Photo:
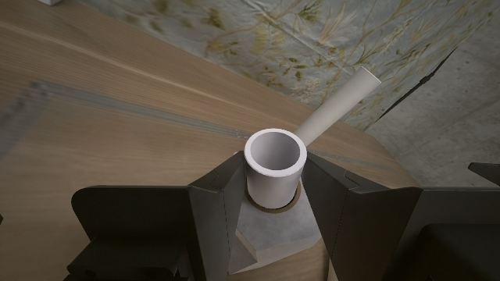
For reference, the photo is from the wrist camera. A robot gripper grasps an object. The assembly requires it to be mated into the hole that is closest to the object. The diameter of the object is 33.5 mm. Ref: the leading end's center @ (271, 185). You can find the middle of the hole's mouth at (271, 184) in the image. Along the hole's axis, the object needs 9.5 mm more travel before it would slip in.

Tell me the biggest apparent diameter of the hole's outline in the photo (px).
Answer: 50 px
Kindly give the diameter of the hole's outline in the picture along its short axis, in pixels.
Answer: 45 px
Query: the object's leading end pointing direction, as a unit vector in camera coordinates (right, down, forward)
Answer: [0.04, 0.67, 0.74]
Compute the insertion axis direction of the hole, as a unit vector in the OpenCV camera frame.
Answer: [0.06, 0.67, 0.74]
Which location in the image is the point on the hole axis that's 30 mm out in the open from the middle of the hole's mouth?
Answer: (273, 162)
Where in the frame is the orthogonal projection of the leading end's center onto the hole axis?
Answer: (272, 178)
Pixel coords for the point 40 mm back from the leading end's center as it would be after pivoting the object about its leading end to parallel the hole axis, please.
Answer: (273, 150)
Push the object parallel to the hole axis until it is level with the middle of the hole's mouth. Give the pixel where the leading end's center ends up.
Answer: (270, 191)
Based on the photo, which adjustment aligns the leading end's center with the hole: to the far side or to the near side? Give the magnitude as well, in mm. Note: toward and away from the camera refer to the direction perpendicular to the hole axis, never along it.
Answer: far side, 6 mm
